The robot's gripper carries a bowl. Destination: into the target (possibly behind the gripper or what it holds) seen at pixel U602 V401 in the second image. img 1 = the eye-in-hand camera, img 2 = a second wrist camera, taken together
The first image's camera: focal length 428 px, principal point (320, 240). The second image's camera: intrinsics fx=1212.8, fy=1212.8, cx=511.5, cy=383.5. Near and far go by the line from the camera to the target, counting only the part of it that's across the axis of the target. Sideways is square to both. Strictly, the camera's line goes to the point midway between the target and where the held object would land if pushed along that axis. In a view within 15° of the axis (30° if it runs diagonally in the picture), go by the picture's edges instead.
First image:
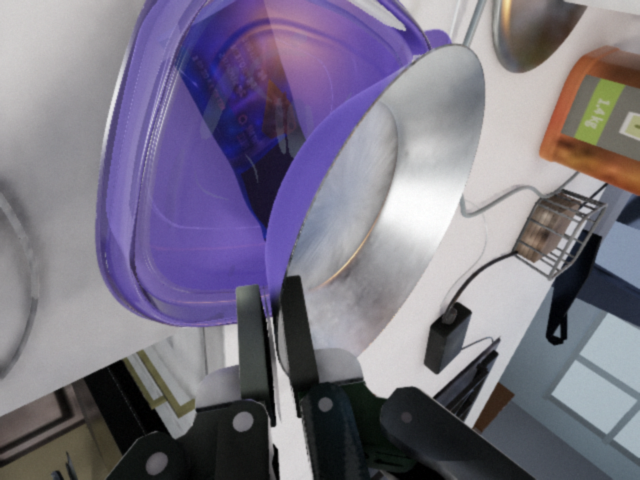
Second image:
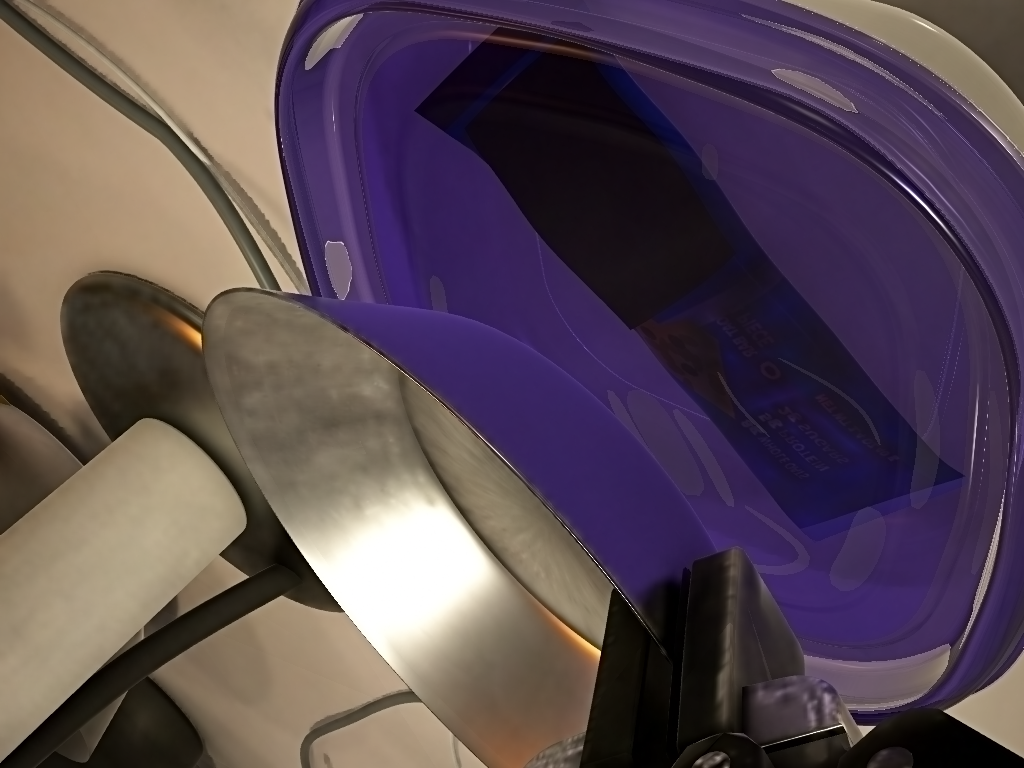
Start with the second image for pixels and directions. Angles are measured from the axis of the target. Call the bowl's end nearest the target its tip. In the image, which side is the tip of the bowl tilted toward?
Right
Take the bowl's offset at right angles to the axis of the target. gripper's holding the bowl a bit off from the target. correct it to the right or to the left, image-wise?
to the left
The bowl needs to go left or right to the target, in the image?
Left
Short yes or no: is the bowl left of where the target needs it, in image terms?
No
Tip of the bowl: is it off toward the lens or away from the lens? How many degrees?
Toward the lens, 7.0°
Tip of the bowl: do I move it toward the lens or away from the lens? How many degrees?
Away from the lens, 7.0°
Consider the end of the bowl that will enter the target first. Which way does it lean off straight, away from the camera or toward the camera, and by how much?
Toward the camera, 7.0°
